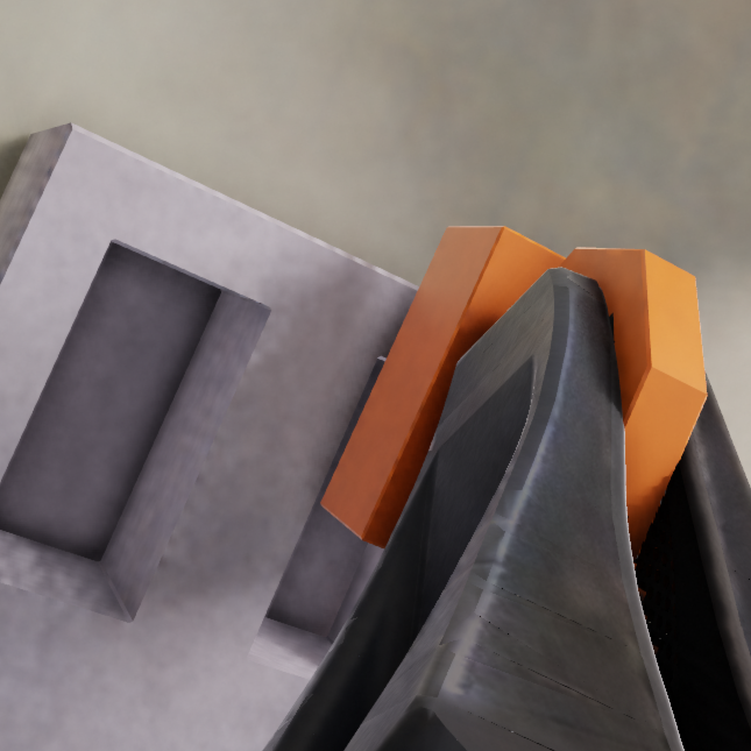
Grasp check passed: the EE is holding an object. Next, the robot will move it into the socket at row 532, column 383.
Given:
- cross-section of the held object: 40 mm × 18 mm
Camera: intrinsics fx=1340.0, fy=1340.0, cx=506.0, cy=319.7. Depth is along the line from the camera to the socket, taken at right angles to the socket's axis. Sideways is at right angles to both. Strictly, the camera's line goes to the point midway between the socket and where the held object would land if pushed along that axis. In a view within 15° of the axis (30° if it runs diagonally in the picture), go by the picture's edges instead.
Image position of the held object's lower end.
[442, 390]

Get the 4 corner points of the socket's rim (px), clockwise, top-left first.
[379, 354], [513, 413], [388, 704], [245, 659]

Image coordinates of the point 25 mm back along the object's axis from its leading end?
[510, 415]

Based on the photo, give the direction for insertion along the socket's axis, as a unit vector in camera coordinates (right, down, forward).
[-0.41, -0.10, 0.91]

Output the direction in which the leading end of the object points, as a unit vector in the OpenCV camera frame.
[-0.36, -0.06, 0.93]

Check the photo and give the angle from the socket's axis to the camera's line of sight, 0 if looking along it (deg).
24°

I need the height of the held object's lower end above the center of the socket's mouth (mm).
7.8 mm

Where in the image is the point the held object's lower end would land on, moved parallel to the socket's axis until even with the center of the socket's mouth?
[421, 382]

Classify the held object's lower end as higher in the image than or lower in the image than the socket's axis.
Higher

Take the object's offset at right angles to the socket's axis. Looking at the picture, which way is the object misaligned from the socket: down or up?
Up

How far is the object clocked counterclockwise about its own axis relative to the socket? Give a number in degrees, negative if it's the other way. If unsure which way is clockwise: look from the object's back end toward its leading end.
-1

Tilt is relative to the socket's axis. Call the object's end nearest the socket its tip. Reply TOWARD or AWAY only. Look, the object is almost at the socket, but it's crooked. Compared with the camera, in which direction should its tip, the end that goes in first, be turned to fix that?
TOWARD

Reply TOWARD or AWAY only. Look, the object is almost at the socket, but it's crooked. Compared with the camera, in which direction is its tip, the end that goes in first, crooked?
AWAY
